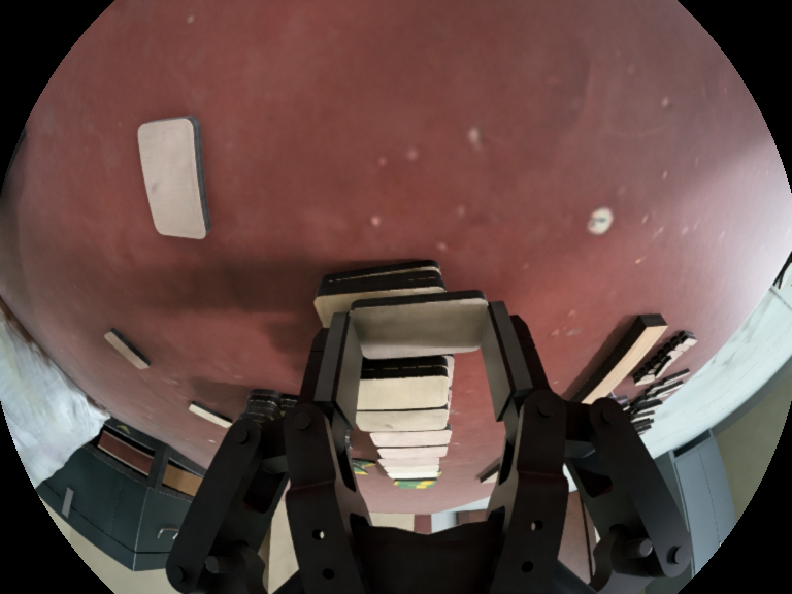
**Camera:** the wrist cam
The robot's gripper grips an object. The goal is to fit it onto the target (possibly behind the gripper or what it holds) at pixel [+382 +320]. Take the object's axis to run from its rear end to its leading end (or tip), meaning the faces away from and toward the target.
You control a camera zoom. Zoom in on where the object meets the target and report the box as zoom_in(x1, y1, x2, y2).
zoom_in(290, 160, 600, 470)
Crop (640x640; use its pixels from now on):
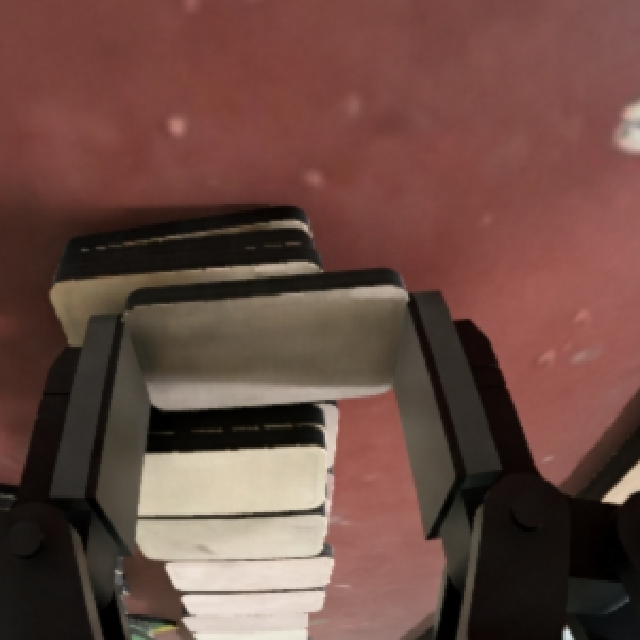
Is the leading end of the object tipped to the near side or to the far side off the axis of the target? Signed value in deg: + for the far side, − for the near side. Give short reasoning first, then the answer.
Leading end at (267, 336)
10 mm back along its center line: (270, 379)
If it were straight, that would be at (270, 380)
The difference has a component of 0.9 px to the near side
At about 3.61 px/mm, that's 0.9 / 3.61 = 0.2 mm
Its rear end leans asin(0.2 / 10) = 1° that way, so its leading end points to the far side
Answer: 1
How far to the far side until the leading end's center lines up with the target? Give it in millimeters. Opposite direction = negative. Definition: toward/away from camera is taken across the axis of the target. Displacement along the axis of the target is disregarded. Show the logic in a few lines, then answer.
Leading end at (267, 336), target at (191, 331)
Gap along the axis ≈ 0.5 mm
Pushed straight on, it lands at (267, 334)
Its miss has a component of 3.1 px to the far side
Scale that way ≈ 3.72 px/mm
Offset = 3.1 / 3.72 = 0.8 mm
Answer: -0.8
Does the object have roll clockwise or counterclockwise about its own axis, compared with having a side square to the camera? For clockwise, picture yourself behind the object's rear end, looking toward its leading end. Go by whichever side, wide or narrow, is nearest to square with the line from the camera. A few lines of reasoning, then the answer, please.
Across its leading end, its midline runs from (138, 345) to (397, 324)
Square to the camera, that would run from (138, 343) to (397, 327)
So it's rolled about 2° counterclockwise
Answer: Counterclockwise
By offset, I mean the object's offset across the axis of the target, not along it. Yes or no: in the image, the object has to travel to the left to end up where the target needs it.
Yes
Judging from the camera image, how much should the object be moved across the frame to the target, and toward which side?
13.7 mm toward the left
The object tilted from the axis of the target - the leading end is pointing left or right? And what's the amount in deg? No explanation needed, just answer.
0 deg
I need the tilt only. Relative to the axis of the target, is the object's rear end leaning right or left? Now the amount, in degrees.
0 deg
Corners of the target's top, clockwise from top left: (41, 282), (326, 259), (324, 371), (87, 385)
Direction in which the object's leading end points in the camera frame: [0.02, -0.66, 0.75]
